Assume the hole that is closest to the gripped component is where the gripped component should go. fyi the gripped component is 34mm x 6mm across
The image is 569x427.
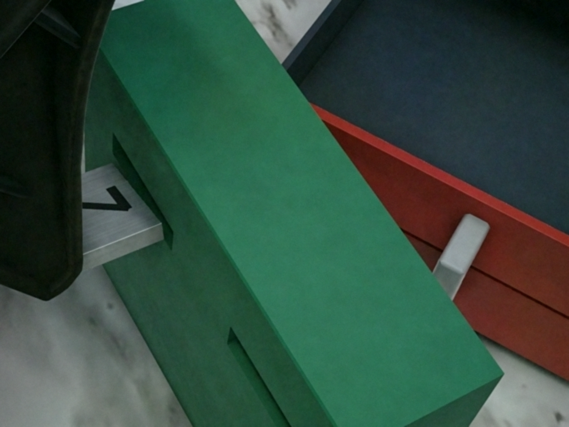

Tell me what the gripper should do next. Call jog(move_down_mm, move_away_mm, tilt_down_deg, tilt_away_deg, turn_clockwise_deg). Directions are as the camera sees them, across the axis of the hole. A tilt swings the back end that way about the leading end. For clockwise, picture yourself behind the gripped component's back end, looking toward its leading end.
jog(-1.9, -5.5, 0, -1, 19)
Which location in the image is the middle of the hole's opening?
(141, 190)
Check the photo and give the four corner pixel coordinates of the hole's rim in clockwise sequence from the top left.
(112, 131), (173, 232), (171, 251), (112, 152)
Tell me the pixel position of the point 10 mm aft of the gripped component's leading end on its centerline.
(105, 211)
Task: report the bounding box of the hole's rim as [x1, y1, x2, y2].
[112, 131, 173, 251]
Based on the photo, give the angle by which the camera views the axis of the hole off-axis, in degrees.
74.0
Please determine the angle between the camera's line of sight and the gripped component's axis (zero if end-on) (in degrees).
75.0
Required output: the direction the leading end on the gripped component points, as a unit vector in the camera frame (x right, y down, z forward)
[0.86, -0.35, 0.37]
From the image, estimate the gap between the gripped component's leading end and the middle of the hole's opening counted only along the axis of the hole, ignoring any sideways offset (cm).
0.05
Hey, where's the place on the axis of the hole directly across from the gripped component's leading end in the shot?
(140, 191)
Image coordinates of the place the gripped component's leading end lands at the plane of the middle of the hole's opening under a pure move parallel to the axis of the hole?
(139, 199)
